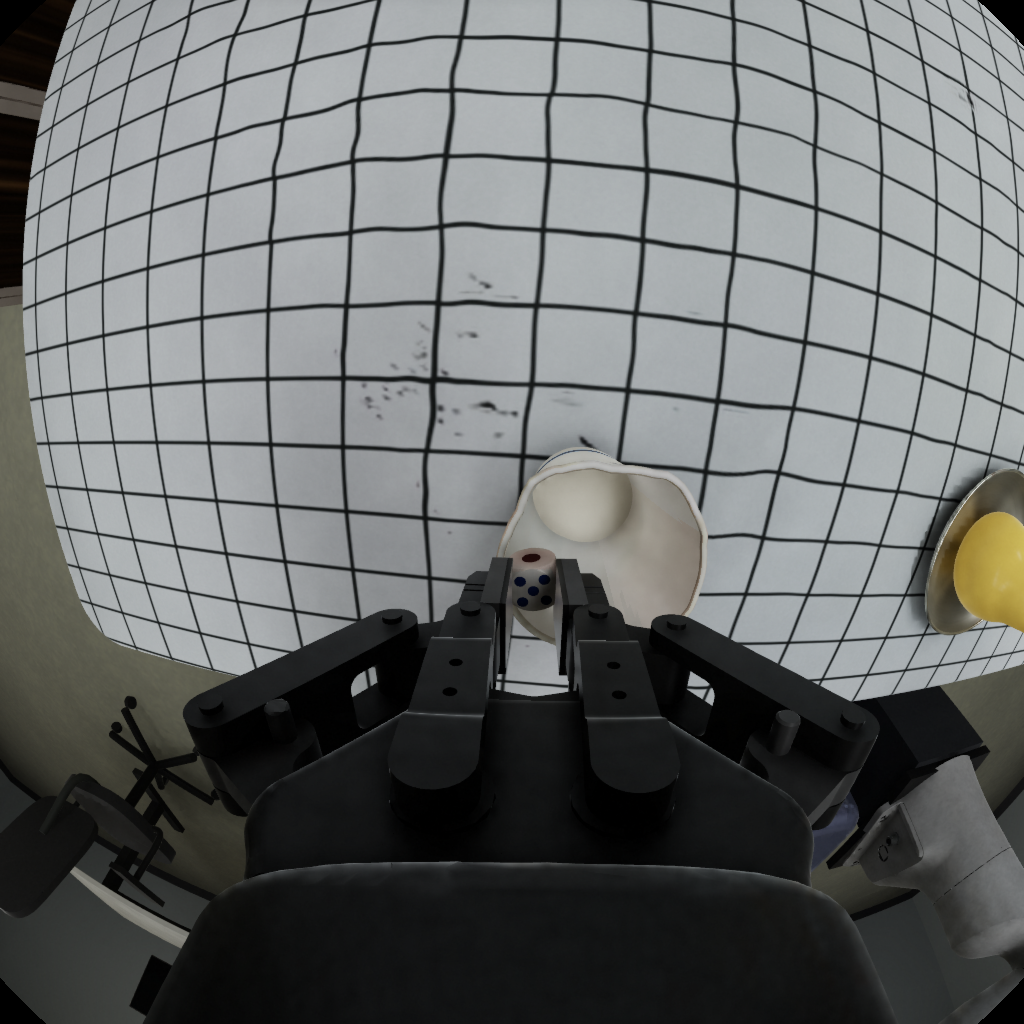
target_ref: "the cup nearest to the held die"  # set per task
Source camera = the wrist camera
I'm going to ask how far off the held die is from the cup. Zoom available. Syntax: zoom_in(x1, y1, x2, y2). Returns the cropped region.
zoom_in(300, 210, 930, 840)
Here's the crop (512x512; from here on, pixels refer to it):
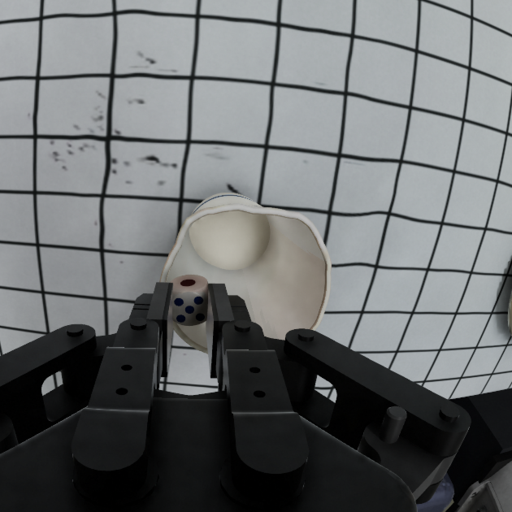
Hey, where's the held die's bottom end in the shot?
[189, 290]
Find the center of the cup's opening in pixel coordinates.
[251, 287]
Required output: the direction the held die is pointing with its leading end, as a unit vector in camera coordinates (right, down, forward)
[0.05, -0.37, 0.93]
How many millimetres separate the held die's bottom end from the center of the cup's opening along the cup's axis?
1.0 mm
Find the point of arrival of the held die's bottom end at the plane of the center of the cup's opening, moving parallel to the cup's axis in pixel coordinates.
[189, 289]
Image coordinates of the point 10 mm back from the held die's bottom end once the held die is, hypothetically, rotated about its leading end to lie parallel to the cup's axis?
[189, 302]
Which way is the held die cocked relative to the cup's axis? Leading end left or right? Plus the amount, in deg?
0 degrees
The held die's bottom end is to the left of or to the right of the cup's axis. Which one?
left
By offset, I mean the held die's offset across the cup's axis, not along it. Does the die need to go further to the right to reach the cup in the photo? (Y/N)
Y
